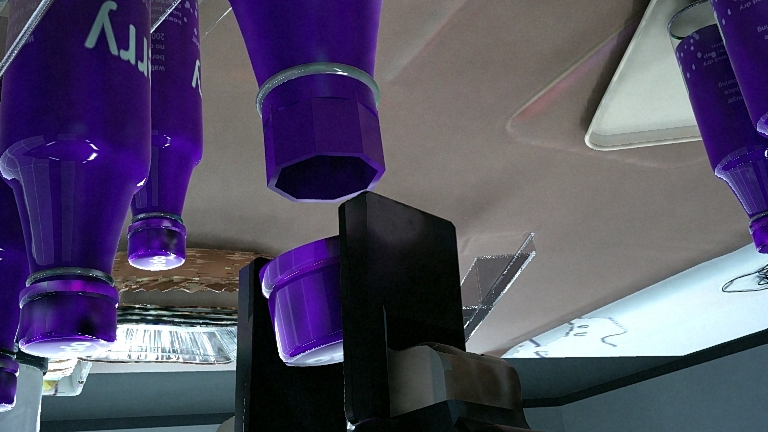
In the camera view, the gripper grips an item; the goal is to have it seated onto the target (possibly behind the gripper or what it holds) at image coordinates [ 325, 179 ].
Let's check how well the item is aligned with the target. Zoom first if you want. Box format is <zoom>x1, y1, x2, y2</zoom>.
<zoom>240, 70, 500, 330</zoom>
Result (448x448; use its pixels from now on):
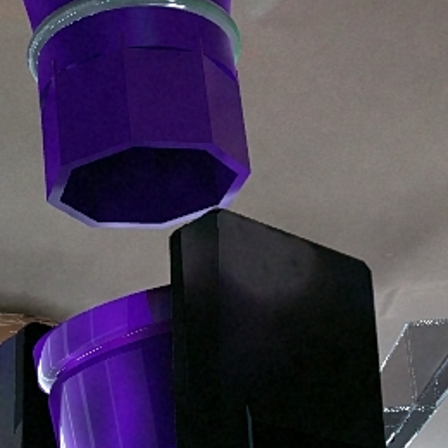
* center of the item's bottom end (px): (164, 325)
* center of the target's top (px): (148, 187)
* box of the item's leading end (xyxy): [33, 274, 291, 370]
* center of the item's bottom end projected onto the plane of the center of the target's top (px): (149, 179)
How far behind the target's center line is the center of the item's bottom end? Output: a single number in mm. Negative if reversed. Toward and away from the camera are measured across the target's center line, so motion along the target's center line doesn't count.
-2
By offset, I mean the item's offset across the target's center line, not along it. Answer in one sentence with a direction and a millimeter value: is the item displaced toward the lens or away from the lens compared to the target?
It is displaced 2 mm toward the lens.
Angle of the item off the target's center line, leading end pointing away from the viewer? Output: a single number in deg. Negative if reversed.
-4
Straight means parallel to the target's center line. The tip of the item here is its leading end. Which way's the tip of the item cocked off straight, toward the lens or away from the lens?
Toward
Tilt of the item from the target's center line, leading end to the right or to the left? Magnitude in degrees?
left, 8°
